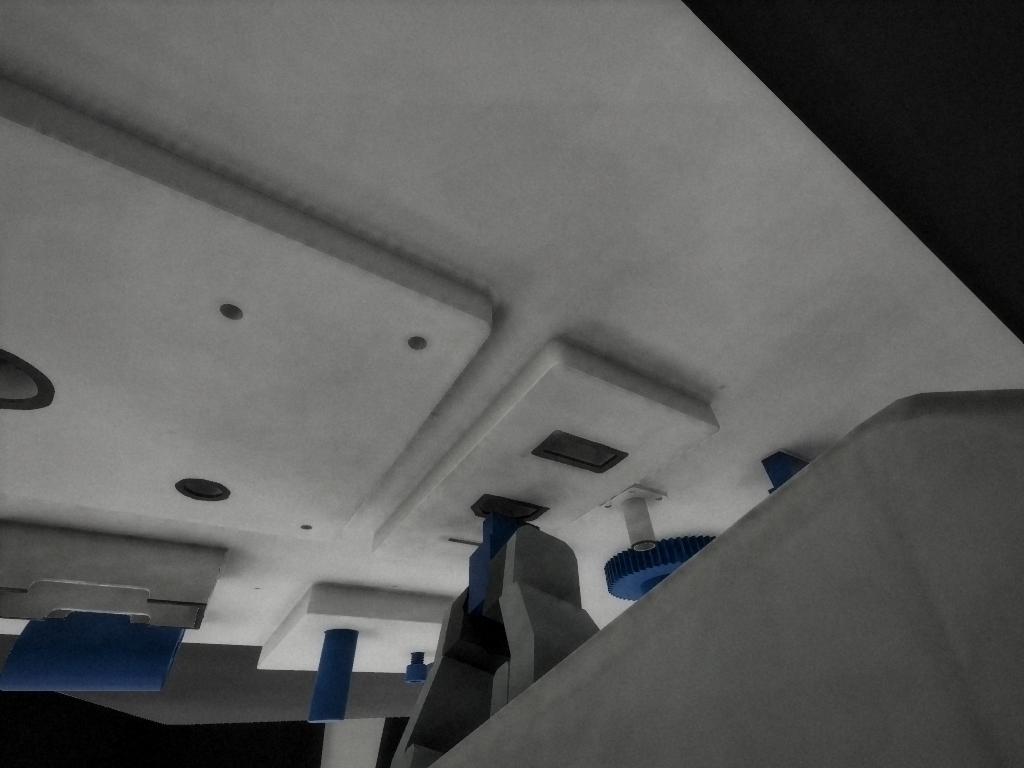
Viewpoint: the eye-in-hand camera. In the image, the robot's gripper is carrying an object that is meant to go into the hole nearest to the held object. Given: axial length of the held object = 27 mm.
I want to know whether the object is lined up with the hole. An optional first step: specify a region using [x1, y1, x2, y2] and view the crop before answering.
[460, 470, 570, 580]
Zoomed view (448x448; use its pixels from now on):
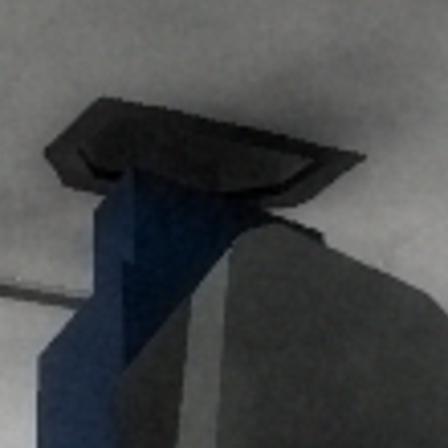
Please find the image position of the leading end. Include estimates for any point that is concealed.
(202, 229)
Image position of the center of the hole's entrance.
(191, 165)
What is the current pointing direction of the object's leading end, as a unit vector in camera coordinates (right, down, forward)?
[-0.06, -0.55, 0.83]
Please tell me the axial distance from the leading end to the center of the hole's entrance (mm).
4
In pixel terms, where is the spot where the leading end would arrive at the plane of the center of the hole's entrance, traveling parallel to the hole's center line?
(200, 180)
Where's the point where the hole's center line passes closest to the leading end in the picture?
(193, 214)
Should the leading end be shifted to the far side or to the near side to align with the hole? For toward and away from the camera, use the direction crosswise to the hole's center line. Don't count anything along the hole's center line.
Near side
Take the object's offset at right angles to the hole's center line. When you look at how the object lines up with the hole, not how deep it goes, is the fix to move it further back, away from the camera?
No
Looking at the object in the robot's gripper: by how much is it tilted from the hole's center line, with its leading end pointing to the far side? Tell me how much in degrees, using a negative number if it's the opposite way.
15
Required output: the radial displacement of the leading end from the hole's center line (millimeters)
3
